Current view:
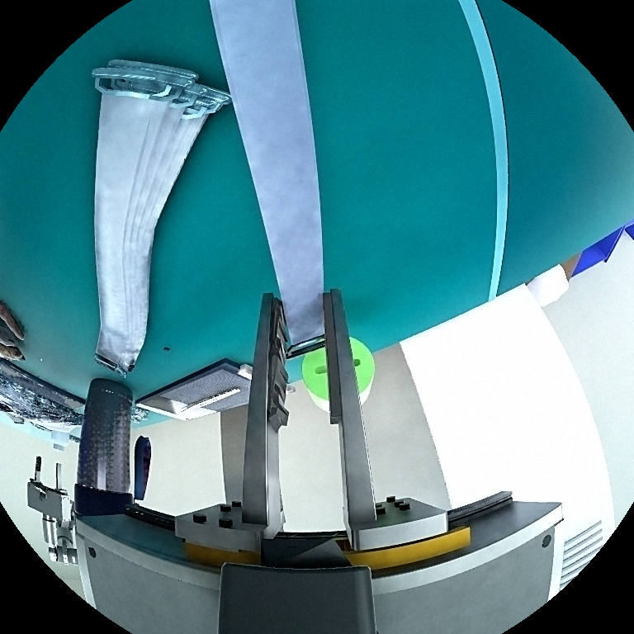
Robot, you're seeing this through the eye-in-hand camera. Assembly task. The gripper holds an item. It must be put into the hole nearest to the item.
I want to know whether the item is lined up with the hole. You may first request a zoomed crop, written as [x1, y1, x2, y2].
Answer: [220, 210, 450, 440]
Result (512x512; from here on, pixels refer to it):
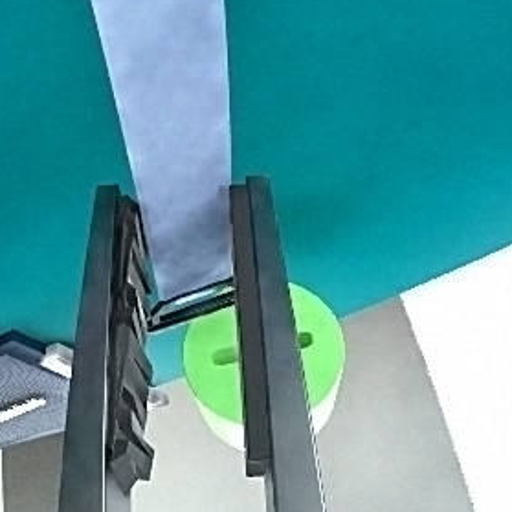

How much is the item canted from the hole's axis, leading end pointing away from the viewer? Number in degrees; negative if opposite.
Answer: 1

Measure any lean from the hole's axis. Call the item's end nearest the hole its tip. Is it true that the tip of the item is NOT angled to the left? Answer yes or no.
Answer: no

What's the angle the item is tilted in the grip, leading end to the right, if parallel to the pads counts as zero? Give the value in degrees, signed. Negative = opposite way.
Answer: 2

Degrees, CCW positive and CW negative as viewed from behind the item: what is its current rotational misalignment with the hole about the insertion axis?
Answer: 10°

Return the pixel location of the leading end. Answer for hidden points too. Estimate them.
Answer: [199, 315]

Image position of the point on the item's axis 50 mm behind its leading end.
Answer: [168, 178]

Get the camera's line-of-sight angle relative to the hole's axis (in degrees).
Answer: 24°

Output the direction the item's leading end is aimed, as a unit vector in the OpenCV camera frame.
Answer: [0.08, 0.56, 0.82]

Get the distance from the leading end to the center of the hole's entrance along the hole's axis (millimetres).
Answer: 24.7 mm

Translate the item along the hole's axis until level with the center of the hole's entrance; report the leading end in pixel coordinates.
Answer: [212, 355]

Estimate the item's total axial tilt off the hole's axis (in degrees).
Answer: 2°

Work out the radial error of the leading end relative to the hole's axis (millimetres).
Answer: 14.1 mm
